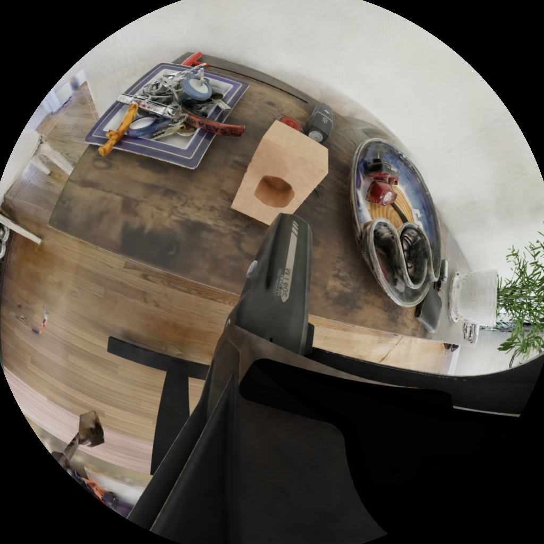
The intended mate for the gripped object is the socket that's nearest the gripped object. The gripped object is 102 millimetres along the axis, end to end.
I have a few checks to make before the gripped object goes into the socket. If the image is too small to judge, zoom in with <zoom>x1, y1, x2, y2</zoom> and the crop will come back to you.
<zoom>210, 120, 440, 350</zoom>
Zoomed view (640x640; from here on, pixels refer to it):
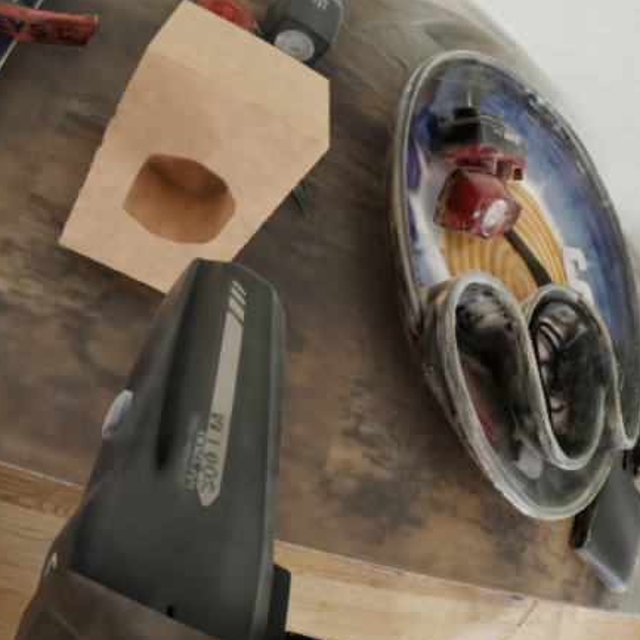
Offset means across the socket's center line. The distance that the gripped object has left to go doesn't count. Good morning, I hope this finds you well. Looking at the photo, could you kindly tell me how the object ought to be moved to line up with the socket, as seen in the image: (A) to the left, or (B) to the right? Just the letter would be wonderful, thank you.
A
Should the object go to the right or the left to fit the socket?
It should go to the left.
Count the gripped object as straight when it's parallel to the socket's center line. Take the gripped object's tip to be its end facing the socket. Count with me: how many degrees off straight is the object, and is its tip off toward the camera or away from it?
6 degrees, away from the camera.
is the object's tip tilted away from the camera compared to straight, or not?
yes
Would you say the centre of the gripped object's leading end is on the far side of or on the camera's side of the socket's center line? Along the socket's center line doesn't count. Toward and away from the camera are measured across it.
camera's side
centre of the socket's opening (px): x=177, y=201
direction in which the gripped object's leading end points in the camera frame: [0.19, -0.80, 0.57]
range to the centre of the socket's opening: 15.8 cm
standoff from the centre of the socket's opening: 38.0 mm
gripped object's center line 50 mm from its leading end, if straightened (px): x=172, y=505
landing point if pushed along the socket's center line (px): x=241, y=205
